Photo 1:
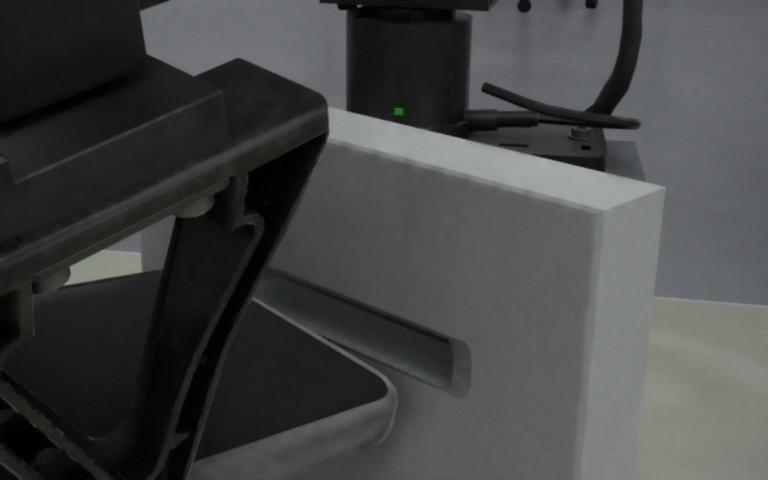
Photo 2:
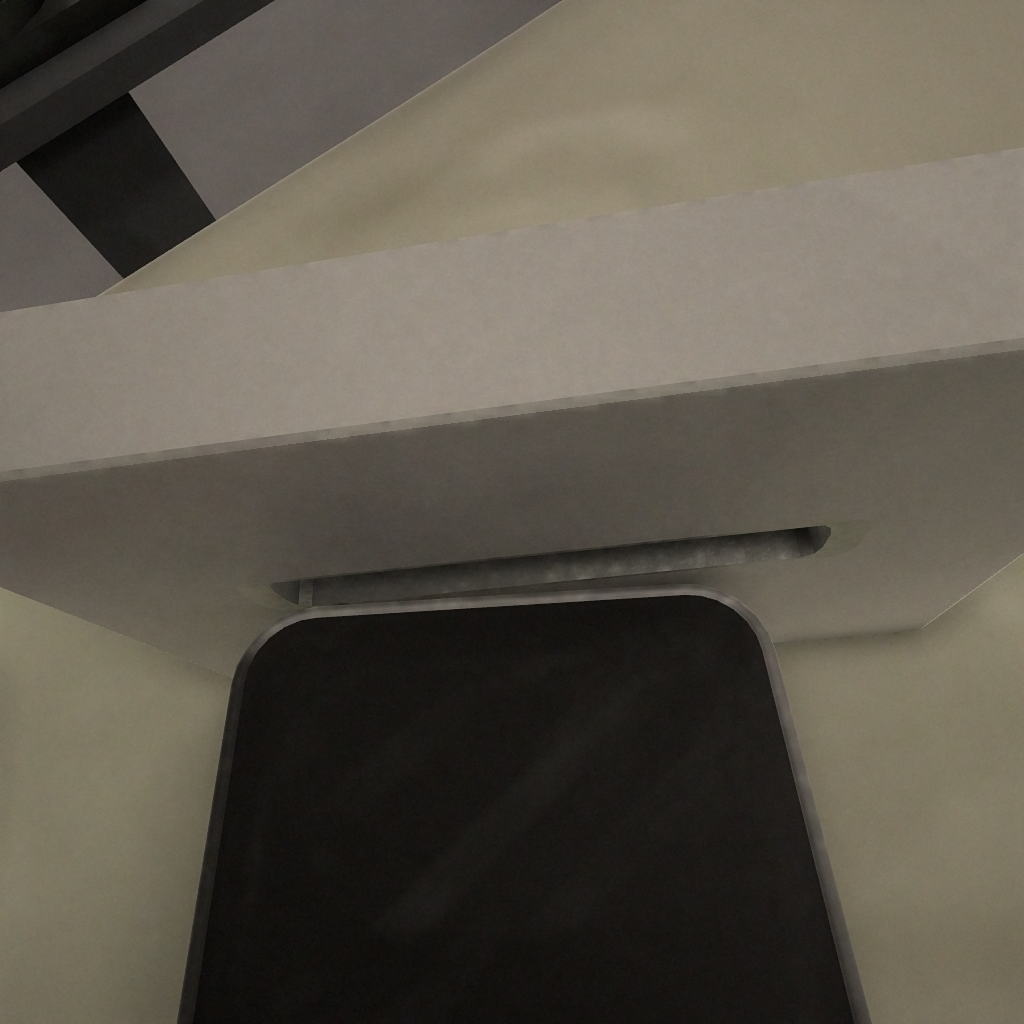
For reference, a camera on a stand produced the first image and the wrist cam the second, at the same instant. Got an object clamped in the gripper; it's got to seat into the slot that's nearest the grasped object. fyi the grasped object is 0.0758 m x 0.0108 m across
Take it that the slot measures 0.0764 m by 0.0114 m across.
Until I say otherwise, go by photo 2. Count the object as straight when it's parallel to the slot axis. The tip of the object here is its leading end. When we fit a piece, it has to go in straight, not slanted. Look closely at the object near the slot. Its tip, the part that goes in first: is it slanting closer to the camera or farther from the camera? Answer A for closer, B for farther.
B

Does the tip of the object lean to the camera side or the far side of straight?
It leans to the far side, by 7°.

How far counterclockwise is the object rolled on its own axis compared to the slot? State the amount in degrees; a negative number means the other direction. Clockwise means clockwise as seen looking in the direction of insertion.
-7

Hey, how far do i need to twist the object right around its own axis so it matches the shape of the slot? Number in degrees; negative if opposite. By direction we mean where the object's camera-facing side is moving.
-7

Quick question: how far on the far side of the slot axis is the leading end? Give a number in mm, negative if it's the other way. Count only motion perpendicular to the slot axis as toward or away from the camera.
+9.5

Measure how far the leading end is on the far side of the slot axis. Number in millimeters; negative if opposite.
+9.5
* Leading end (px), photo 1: [296, 340]
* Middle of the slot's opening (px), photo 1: [323, 313]
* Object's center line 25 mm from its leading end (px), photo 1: [212, 362]
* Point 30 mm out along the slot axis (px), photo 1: [218, 353]
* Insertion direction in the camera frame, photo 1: [0.69, -0.23, 0.69]
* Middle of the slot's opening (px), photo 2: [541, 569]
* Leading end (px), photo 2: [501, 603]
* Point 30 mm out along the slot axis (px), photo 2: [557, 801]
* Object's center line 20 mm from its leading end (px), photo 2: [507, 738]
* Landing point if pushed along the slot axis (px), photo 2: [500, 593]
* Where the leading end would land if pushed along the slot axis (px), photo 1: [302, 338]

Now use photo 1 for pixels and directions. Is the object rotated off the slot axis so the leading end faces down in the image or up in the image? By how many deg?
5 deg down

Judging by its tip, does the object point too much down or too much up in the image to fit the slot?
down
